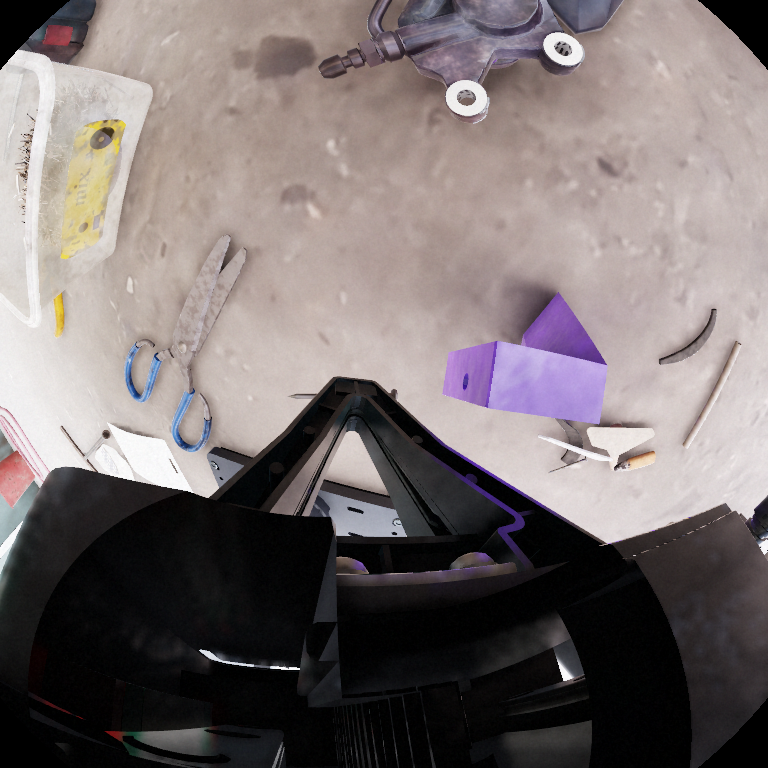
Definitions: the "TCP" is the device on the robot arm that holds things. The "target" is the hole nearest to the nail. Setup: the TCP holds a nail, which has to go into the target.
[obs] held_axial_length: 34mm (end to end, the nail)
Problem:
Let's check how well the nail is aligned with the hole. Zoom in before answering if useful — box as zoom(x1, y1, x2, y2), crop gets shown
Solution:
zoom(380, 330, 490, 440)
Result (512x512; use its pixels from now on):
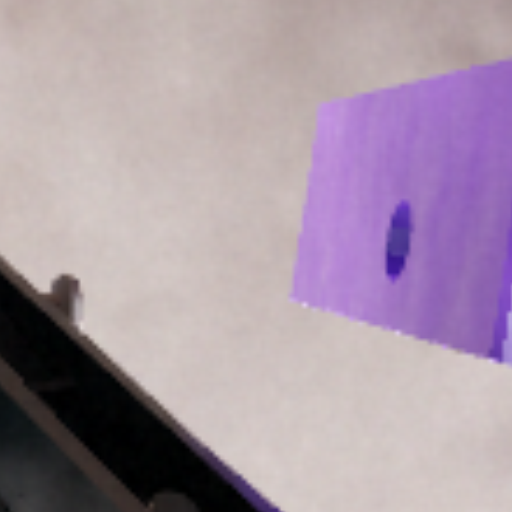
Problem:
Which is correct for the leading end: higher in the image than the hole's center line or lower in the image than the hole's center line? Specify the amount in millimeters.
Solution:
lower, 7.8 mm
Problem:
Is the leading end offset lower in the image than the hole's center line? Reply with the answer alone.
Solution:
yes
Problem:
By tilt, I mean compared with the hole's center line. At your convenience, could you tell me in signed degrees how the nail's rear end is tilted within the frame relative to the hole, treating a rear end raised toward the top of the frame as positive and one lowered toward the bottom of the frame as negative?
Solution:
-8°
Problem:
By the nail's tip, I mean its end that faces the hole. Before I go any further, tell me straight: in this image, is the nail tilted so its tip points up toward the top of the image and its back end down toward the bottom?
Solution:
Yes
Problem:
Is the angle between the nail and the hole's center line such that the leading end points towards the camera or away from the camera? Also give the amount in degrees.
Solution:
away, 21°
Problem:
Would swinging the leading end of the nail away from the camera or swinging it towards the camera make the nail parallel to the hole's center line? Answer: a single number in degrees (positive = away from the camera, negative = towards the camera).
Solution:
-21
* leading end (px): [70, 304]
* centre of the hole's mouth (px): [398, 240]
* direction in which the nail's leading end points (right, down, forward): [0.92, 0.00, 0.39]
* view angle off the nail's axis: 65°
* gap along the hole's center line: 22.2 mm
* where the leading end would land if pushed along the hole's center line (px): [381, 350]
